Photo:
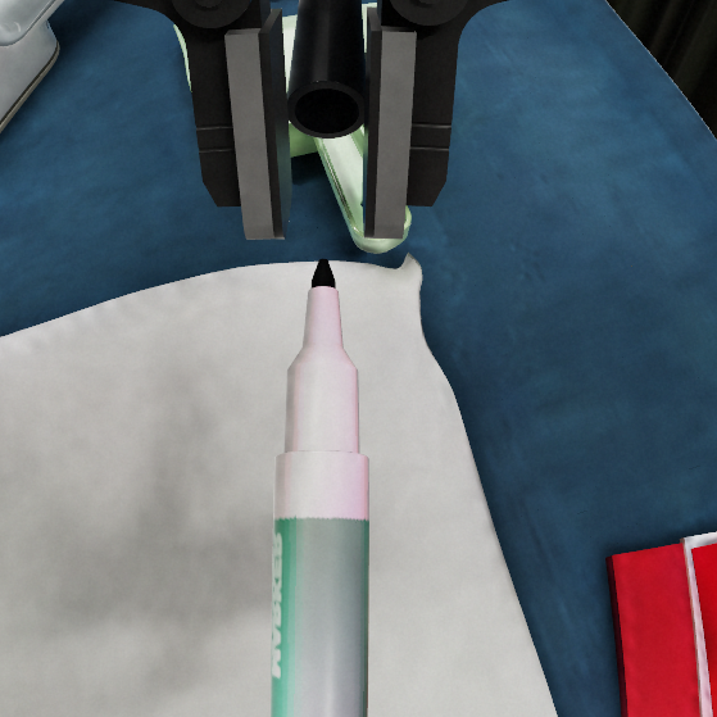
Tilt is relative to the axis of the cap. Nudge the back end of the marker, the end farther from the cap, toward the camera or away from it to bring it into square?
Toward the camera
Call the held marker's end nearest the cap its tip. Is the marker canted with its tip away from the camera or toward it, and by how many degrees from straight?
Tip toward the camera, 7°
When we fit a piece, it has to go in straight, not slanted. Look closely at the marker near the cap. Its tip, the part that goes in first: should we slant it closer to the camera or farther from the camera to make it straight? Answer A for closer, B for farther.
B
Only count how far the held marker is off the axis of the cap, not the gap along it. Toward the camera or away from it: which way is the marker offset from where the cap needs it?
Away
